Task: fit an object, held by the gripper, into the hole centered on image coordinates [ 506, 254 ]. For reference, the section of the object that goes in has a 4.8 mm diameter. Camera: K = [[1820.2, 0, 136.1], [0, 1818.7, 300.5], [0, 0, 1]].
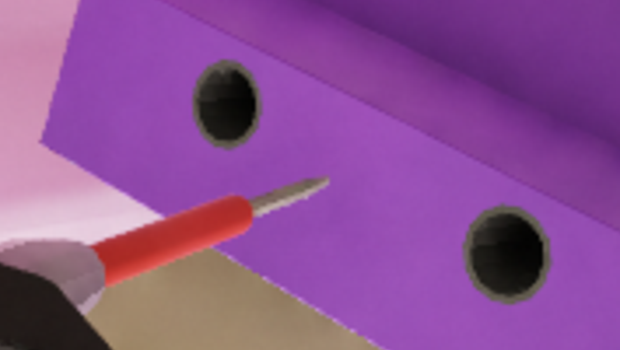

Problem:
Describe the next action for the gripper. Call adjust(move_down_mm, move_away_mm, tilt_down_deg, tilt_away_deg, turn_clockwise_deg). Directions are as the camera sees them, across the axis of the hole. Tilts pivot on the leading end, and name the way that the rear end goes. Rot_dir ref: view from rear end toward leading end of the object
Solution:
adjust(11.9, -16.6, -8, 7, 0)

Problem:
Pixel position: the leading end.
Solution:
[327, 179]

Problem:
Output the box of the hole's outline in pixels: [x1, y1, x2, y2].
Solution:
[469, 213, 544, 295]

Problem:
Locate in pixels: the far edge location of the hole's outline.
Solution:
[470, 258]

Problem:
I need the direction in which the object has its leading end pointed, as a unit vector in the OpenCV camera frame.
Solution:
[0.55, -0.23, 0.80]

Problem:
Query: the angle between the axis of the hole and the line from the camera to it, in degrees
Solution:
30.6

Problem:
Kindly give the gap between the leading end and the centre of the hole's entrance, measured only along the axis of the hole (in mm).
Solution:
12.4

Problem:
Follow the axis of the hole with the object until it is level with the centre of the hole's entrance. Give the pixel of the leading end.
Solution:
[383, 174]

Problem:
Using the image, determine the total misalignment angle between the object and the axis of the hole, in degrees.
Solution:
10.4
